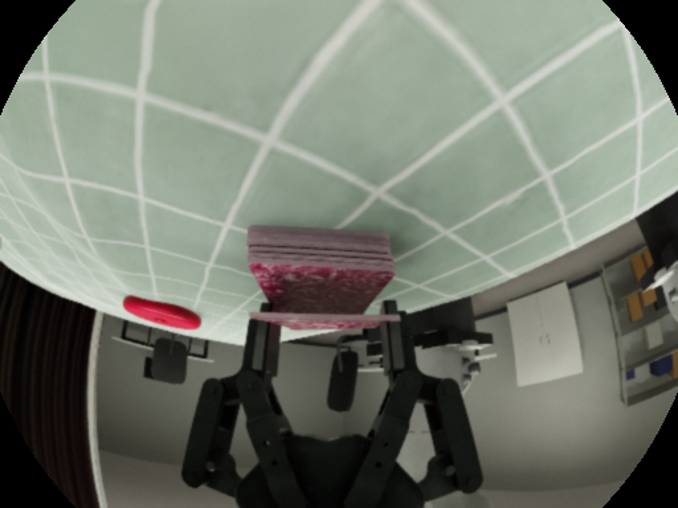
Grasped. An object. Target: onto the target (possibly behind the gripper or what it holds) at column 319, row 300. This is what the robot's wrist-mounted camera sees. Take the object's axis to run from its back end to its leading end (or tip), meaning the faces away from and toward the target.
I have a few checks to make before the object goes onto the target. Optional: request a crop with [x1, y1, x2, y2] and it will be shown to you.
[170, 190, 480, 500]
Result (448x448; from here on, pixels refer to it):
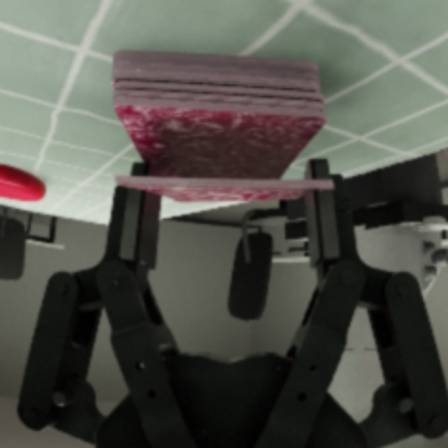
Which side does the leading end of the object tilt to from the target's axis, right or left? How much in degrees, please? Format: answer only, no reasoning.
Left, 1.2°
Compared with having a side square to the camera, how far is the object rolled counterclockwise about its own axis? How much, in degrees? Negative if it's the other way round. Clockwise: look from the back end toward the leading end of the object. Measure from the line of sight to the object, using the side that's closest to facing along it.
+3.6
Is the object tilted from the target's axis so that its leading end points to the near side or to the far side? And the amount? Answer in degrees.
Near side, 8.1°
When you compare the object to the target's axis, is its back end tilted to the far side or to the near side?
Far side
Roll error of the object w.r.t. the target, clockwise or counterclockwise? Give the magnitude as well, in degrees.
Counterclockwise, 7.0°
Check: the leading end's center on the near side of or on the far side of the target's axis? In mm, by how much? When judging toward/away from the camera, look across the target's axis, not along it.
Hard to tell from this view: somewhere between 2.0 mm to the far side and 12.0 mm to the far side. I'd look again from closer, or from another side.
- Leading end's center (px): [230, 187]
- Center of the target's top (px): [216, 158]
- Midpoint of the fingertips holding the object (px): [230, 177]
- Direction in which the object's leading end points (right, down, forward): [-0.01, -0.94, 0.33]
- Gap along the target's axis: 9.8 mm
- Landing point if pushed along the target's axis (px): [230, 161]
